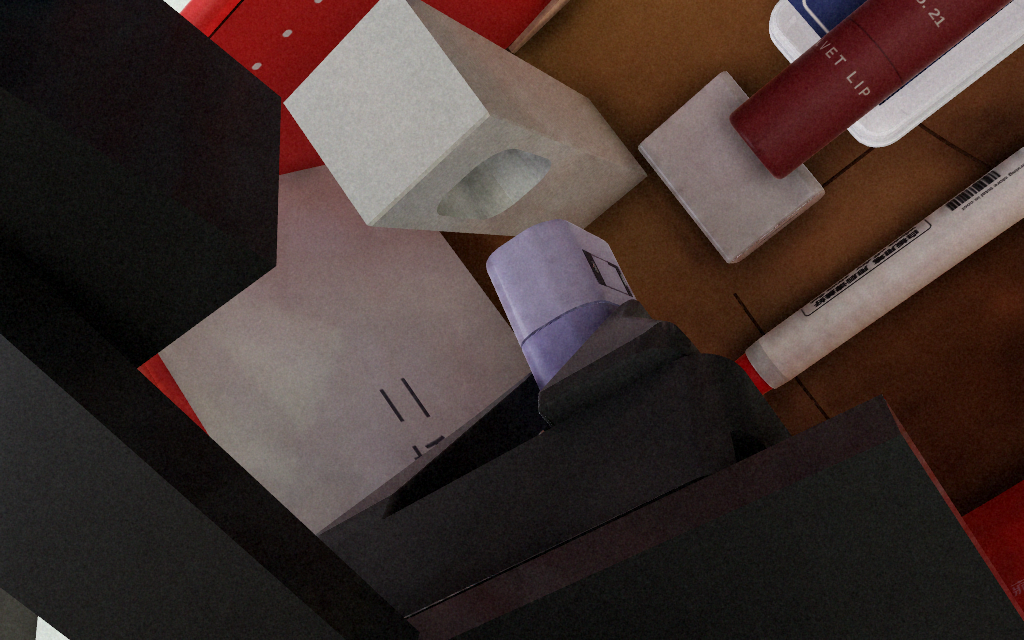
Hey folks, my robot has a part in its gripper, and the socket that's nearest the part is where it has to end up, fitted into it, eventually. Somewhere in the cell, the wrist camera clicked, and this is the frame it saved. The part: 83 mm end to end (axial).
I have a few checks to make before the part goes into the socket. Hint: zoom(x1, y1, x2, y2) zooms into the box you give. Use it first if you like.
zoom(370, 90, 660, 380)
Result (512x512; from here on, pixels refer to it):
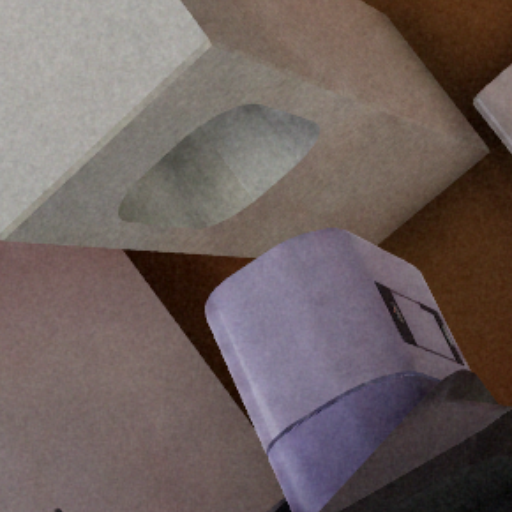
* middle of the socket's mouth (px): [224, 170]
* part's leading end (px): [315, 289]
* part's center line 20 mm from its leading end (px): [380, 425]
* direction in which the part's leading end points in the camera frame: [-0.38, -0.86, 0.33]
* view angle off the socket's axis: 72 deg
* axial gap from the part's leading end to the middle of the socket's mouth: 19.7 mm
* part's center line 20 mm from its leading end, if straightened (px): [407, 415]
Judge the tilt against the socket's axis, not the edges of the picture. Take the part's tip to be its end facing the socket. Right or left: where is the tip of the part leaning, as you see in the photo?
right
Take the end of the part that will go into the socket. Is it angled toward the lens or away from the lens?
Away from the lens
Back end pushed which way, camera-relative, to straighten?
Away from the camera.
